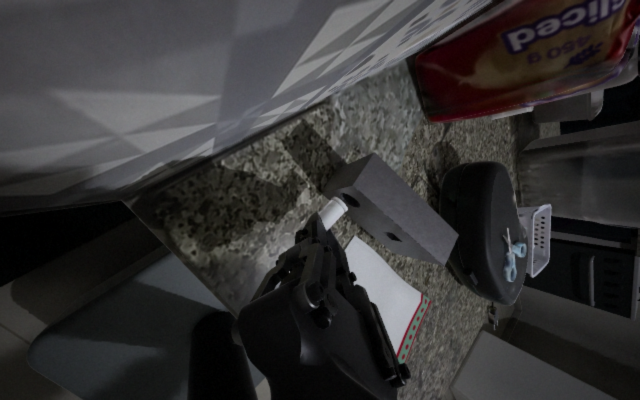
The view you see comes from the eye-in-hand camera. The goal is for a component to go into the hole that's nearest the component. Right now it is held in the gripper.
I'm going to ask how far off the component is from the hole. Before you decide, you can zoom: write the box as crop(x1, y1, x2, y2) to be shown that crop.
crop(300, 150, 400, 250)
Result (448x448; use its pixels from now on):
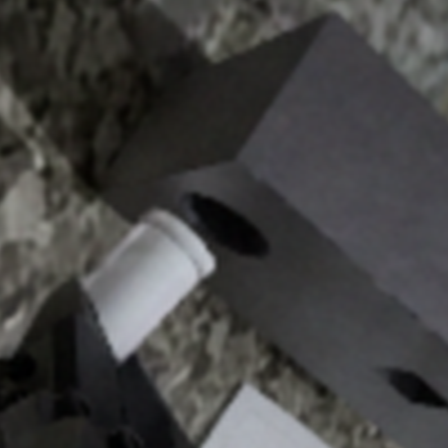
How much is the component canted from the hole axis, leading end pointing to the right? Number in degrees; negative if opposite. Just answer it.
10
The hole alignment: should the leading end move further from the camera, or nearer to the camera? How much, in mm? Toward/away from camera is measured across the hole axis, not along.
Can't tell exactly from this view: probably between 1.0 mm nearer and 11.0 mm further. I'd look again from closer, or from another side.
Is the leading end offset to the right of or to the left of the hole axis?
Left
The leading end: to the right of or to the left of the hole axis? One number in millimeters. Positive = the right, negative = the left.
-5.7
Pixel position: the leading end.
[182, 237]
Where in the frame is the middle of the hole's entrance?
[222, 225]
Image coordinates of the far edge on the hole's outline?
[212, 239]
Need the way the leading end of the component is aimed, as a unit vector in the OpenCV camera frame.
[0.69, -0.70, 0.20]
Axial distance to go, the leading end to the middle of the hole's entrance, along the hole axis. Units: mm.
7.8 mm
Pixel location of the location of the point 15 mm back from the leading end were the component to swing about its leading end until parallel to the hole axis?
[143, 294]
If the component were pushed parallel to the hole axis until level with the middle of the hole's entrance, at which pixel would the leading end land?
[201, 208]
